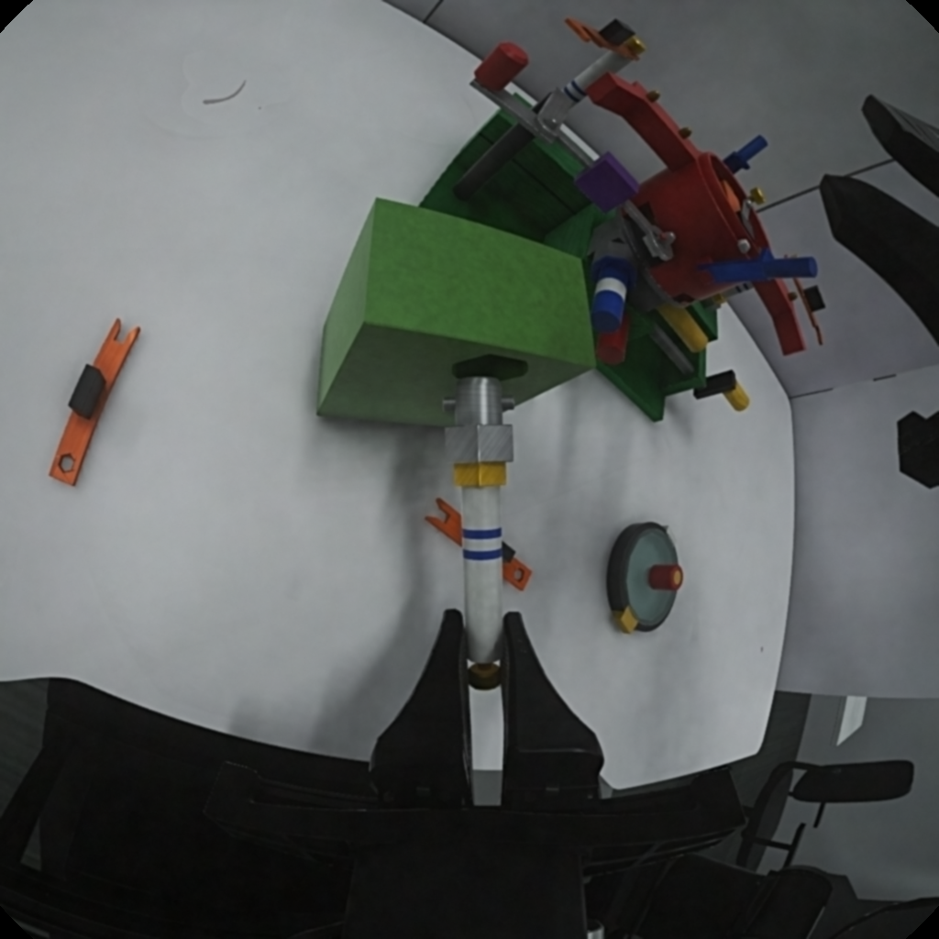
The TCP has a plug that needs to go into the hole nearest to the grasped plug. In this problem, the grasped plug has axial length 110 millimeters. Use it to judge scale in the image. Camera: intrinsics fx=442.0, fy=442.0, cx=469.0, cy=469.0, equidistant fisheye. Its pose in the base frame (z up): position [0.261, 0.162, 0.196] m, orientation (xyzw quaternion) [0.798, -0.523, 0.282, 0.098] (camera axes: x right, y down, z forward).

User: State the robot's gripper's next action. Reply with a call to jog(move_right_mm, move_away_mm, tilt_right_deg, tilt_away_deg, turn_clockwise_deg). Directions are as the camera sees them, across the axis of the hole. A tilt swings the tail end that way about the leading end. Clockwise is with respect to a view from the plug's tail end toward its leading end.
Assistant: jog(4.2, -1.7, 0, -10, 0)

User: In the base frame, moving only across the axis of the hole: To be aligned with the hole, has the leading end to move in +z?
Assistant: Yes

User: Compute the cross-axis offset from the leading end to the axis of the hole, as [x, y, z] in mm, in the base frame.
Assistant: [0.9, -2.2, 3.8]

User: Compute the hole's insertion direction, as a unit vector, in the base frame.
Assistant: [0.93, 0.38, 0.00]

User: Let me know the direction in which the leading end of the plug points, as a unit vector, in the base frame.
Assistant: [0.88, 0.46, 0.14]

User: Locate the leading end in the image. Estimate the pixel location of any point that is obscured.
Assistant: (477, 380)

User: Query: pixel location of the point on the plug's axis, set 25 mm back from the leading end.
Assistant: (479, 453)

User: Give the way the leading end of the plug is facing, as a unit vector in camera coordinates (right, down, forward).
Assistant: [-0.03, -1.00, -0.02]

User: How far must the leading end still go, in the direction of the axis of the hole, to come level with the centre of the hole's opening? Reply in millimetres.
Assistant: 3.0 mm

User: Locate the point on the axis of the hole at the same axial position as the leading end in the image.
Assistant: (490, 378)

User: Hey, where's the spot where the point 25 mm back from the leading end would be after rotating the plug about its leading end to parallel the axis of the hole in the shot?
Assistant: (480, 452)

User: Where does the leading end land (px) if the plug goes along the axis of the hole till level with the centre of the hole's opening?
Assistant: (477, 372)
